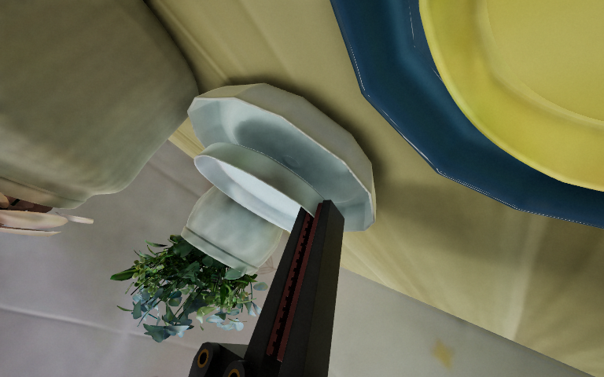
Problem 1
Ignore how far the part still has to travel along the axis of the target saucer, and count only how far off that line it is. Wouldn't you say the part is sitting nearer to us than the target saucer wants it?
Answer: No
